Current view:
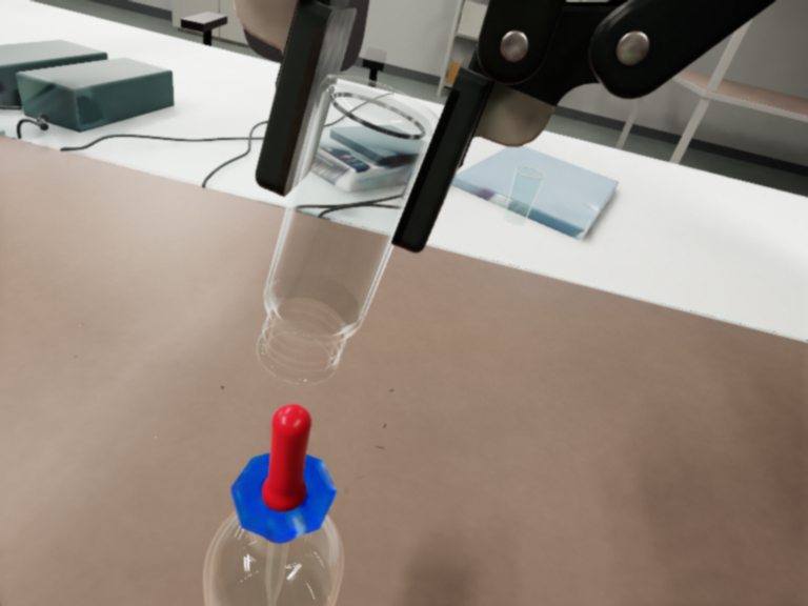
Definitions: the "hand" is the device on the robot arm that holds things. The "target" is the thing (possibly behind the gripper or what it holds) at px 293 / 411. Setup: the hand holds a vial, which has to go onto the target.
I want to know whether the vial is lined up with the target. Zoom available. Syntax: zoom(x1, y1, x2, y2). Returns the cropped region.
zoom(170, 180, 460, 470)
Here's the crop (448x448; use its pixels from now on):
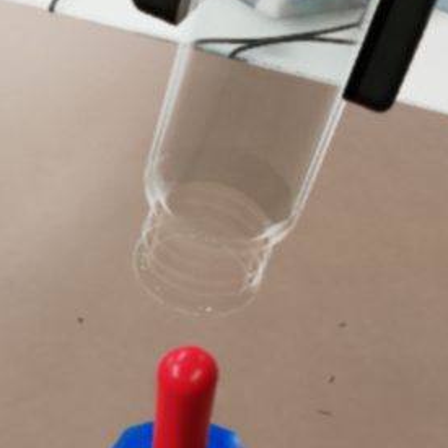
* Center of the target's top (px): (190, 356)
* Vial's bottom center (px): (196, 271)
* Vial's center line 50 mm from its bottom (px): (278, 31)
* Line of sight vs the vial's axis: 48.9°
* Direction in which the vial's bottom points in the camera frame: [-0.35, 0.78, 0.52]
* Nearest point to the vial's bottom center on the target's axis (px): (201, 255)
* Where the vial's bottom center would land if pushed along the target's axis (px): (185, 374)
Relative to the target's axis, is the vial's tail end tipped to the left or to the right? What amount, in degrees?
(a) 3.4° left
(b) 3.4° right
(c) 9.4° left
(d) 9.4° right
d
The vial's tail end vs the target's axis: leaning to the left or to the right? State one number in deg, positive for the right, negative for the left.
9.4
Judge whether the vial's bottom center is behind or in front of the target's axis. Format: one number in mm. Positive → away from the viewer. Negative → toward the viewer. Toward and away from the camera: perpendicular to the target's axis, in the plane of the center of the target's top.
-4.7
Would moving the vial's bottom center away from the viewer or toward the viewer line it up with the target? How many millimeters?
Away, 4.7 mm
